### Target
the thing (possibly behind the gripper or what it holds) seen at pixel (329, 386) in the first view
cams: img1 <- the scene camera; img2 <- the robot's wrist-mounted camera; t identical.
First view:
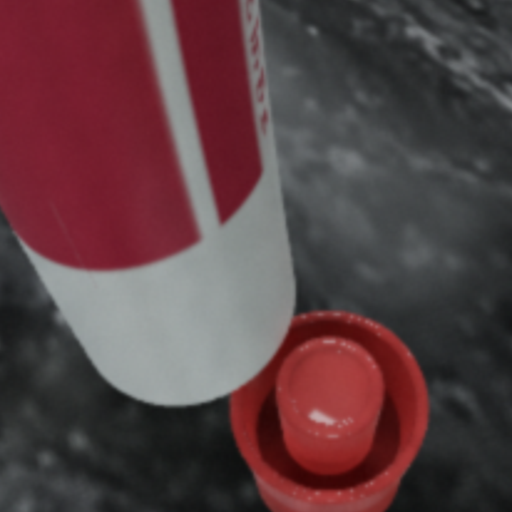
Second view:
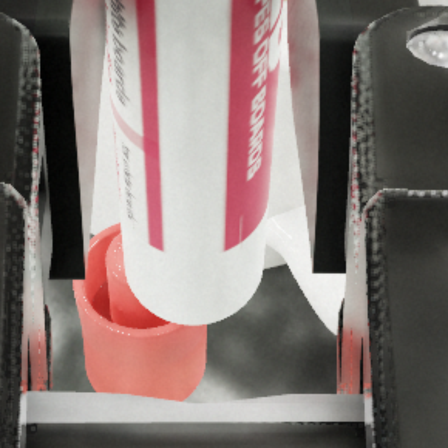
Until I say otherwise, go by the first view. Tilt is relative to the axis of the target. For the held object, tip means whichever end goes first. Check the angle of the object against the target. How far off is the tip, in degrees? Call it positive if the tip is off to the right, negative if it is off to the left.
+3.8°

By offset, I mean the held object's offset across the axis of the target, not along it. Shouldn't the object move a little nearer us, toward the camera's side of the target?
Yes

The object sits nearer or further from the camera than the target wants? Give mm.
Further, 3.9 mm.

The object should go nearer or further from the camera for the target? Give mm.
Nearer, 3.9 mm.

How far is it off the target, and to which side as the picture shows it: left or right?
10.7 mm to the left

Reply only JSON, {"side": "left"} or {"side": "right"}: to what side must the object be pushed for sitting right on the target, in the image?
{"side": "right"}

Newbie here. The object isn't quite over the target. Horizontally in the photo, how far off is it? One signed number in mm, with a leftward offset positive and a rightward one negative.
+10.7 mm

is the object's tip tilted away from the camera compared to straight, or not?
no

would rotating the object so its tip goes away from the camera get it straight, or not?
yes
